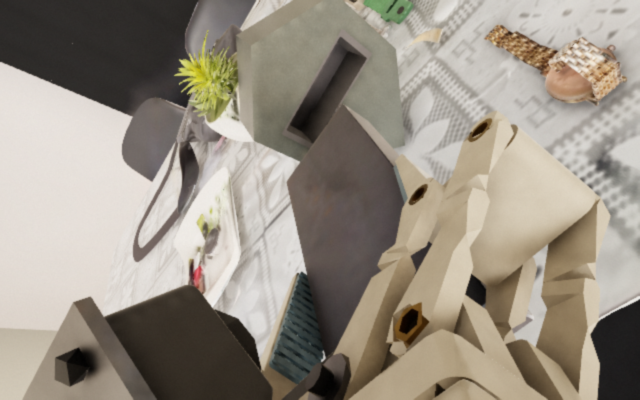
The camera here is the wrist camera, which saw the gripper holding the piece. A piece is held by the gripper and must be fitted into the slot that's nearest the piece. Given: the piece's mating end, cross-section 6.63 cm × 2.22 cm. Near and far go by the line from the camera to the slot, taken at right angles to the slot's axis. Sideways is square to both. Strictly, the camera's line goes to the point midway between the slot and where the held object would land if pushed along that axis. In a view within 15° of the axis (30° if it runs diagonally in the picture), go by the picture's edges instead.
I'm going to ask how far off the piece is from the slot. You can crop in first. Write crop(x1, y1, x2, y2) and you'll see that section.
crop(140, 0, 530, 390)
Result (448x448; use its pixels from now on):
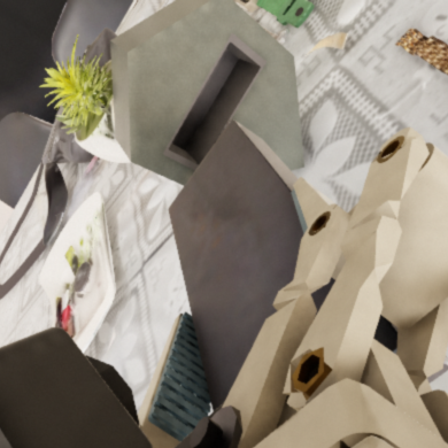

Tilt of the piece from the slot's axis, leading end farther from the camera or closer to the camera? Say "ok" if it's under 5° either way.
farther

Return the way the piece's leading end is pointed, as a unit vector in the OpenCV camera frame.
[-0.20, -0.57, 0.80]

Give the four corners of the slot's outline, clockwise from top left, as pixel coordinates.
(230, 41), (261, 66), (200, 166), (167, 149)

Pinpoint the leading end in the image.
(213, 174)

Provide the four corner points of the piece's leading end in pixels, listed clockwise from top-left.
(232, 118), (261, 138), (196, 222), (167, 208)

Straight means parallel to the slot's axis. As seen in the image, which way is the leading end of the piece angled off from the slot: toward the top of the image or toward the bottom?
top

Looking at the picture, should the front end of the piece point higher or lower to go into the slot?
lower

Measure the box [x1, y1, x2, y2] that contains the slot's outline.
[167, 41, 261, 166]

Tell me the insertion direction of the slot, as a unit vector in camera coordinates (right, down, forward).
[-0.40, -0.52, 0.75]

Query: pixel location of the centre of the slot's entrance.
(214, 108)

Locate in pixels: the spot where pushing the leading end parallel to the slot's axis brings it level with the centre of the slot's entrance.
(195, 157)

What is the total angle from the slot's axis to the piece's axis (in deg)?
13
